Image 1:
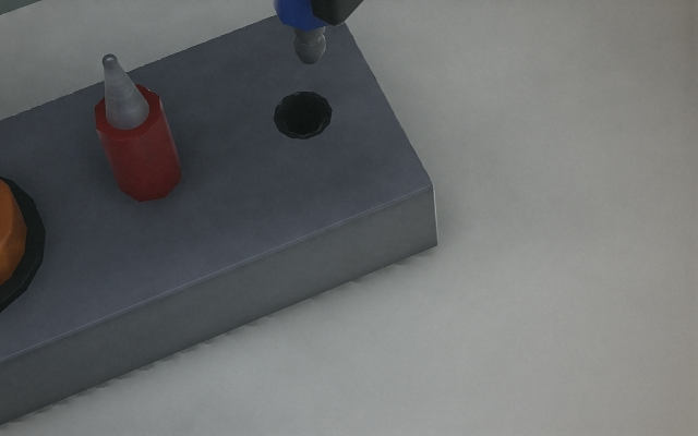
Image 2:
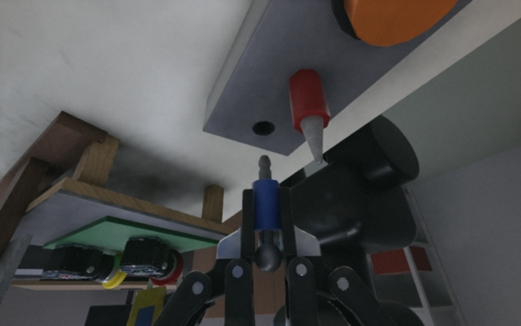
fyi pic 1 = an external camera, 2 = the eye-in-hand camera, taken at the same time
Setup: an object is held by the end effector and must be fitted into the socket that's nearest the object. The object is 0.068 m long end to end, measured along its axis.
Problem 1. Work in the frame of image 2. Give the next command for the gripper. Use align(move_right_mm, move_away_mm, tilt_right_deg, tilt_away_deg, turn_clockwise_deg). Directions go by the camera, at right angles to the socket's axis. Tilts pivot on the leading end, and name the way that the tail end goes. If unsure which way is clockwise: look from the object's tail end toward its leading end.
align(0.3, -5.9, 0, -8, 0)

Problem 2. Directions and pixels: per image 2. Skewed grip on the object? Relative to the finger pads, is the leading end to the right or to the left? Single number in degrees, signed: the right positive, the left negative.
0

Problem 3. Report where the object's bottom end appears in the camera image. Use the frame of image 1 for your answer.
(309, 58)

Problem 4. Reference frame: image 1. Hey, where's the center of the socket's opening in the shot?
(302, 115)

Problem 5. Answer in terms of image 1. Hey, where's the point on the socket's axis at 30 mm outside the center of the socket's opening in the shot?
(289, 44)

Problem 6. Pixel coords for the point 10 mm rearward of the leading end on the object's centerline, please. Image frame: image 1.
(309, 30)

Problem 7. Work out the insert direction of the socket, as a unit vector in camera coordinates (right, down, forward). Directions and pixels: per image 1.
[0.09, 0.52, 0.85]

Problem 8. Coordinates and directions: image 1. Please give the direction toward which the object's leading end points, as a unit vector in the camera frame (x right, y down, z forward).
[0.00, 0.62, 0.79]

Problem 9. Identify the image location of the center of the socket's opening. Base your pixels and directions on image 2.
(263, 128)

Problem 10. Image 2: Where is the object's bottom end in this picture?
(264, 156)

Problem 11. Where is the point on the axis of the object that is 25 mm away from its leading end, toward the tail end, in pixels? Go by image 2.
(265, 194)

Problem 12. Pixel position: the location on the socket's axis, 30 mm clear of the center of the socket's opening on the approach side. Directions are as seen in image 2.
(265, 167)

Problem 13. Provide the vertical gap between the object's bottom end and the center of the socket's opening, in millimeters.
18.0 mm

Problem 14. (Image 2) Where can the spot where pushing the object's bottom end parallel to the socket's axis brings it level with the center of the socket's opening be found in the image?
(263, 134)

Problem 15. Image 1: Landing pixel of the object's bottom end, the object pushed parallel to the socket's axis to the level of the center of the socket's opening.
(317, 100)

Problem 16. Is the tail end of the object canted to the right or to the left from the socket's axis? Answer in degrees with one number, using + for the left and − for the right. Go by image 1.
-6

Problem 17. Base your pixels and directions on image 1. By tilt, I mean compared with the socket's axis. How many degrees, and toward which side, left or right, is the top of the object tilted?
6 degrees, right
